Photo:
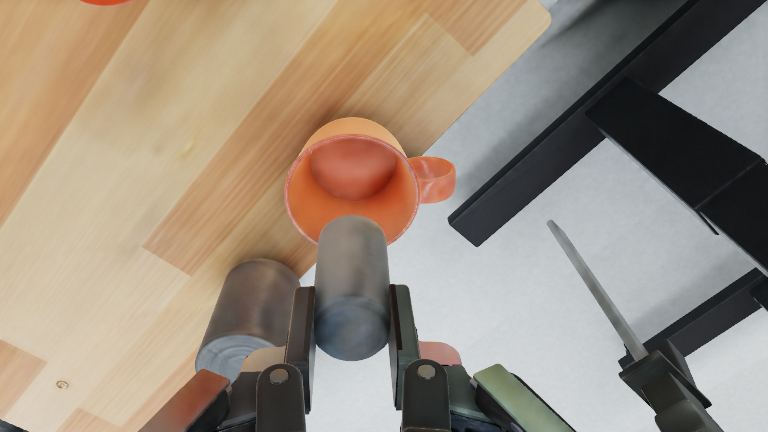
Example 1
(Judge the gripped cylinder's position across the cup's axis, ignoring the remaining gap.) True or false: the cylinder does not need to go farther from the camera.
True
